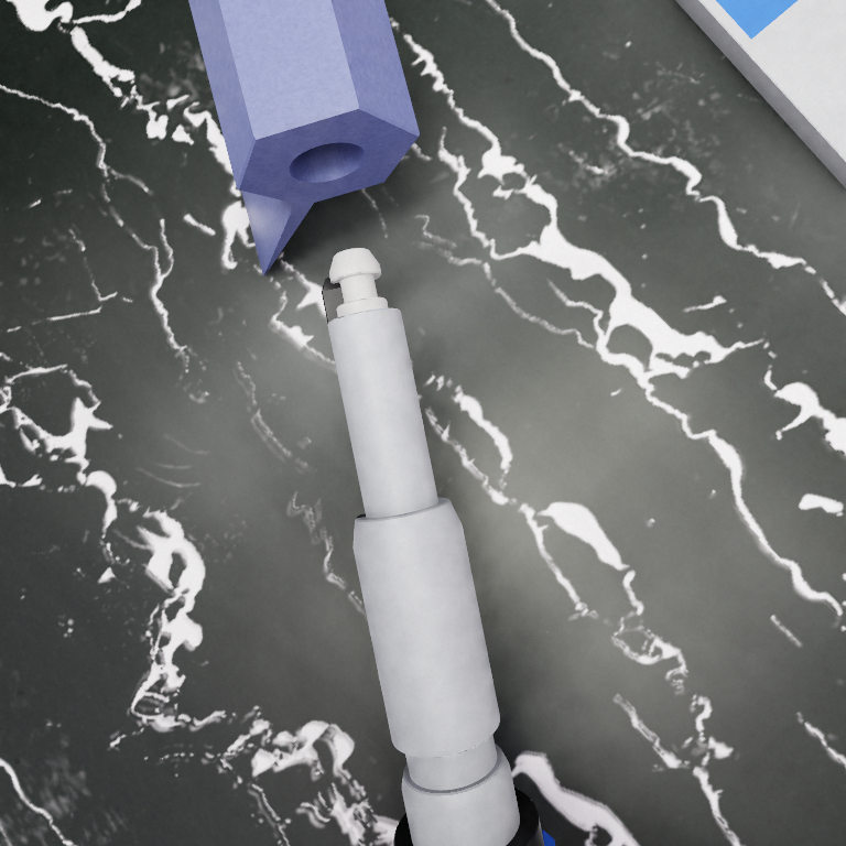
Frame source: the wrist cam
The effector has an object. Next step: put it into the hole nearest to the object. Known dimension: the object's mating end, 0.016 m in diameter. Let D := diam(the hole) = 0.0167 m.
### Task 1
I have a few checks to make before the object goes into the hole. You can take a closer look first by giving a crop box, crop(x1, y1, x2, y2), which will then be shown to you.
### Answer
crop(100, 90, 560, 550)
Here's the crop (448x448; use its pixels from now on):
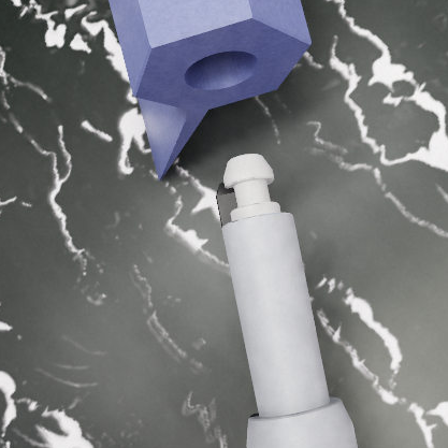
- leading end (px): x=244, y=158
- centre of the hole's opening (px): x=222, y=71
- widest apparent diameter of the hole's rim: 76 px
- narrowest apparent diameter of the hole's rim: 35 px
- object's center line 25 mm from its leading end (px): x=267, y=270
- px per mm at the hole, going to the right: 4.6
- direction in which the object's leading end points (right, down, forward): [-0.19, -0.98, -0.02]
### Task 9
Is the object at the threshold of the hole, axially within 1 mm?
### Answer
no
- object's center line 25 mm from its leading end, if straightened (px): x=273, y=268
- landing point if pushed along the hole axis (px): x=223, y=75
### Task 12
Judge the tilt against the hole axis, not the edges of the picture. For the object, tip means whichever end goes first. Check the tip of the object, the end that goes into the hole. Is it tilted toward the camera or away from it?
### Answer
Toward the camera
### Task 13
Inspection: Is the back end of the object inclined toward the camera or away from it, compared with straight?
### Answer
The back end is inclined 3° away from the camera.
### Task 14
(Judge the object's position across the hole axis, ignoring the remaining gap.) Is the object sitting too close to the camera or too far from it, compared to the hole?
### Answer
Too far
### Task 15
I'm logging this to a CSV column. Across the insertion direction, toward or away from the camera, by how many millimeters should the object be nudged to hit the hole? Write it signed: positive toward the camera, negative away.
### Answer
1.9
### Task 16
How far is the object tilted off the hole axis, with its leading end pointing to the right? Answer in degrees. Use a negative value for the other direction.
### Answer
3
